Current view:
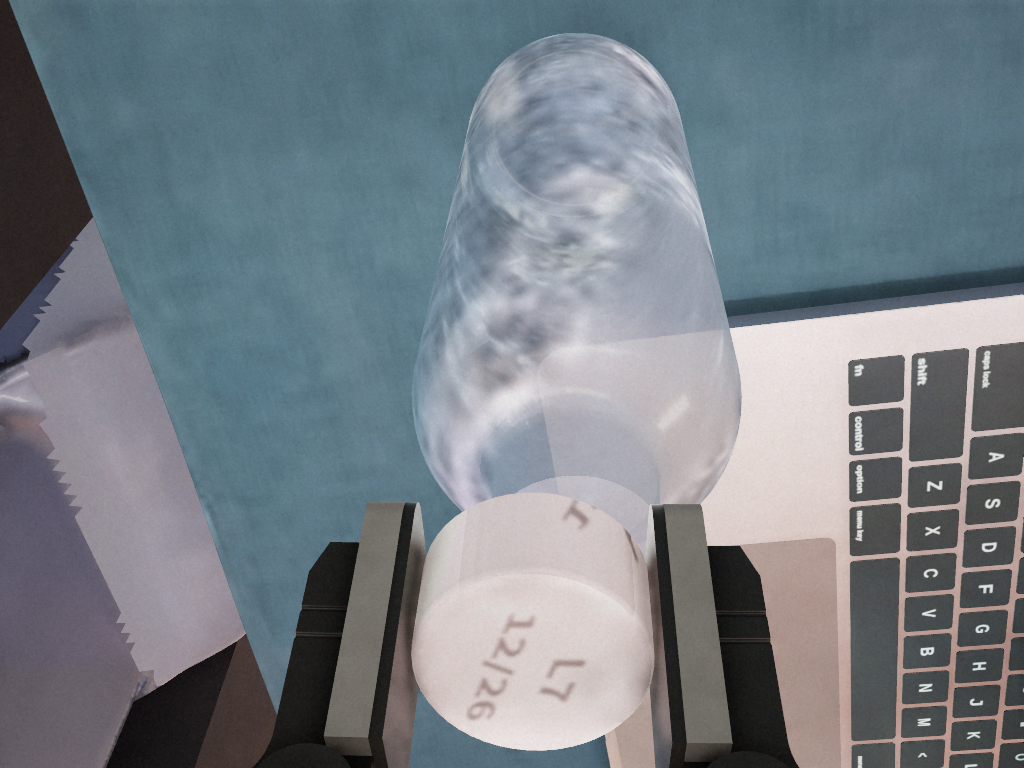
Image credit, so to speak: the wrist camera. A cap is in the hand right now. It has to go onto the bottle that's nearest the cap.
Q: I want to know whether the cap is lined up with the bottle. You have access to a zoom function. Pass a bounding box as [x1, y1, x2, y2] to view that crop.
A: [260, 338, 690, 768]
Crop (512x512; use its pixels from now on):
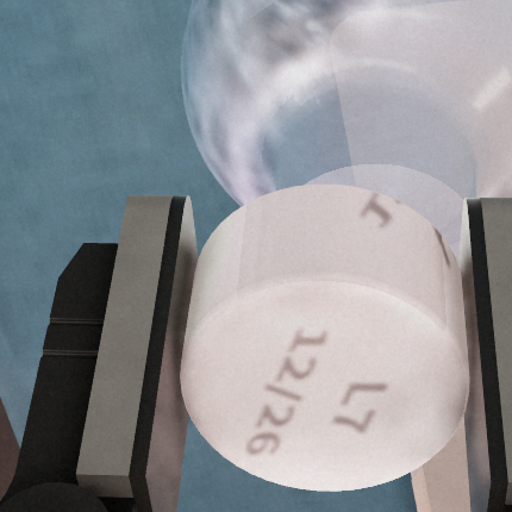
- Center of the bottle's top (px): (375, 245)
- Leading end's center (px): (327, 292)
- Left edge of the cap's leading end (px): (193, 287)
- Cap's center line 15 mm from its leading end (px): (323, 381)
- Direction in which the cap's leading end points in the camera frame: [0.05, -0.50, 0.86]
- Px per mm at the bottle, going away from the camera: 6.0
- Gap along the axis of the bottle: 8.1 mm
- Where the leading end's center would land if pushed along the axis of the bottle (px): (330, 246)
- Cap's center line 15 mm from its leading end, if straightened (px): (322, 388)
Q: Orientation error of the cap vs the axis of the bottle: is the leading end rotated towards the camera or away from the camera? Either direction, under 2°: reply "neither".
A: Away
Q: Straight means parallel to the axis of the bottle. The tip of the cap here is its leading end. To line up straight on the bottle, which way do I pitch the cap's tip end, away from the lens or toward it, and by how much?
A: Toward the lens, 4°
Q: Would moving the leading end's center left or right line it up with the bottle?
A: Right
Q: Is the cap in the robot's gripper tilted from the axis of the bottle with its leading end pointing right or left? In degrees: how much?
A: 0°
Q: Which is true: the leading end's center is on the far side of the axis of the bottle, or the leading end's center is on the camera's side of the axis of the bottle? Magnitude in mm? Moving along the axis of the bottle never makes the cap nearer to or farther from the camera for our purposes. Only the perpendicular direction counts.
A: Far side, 0.4 mm
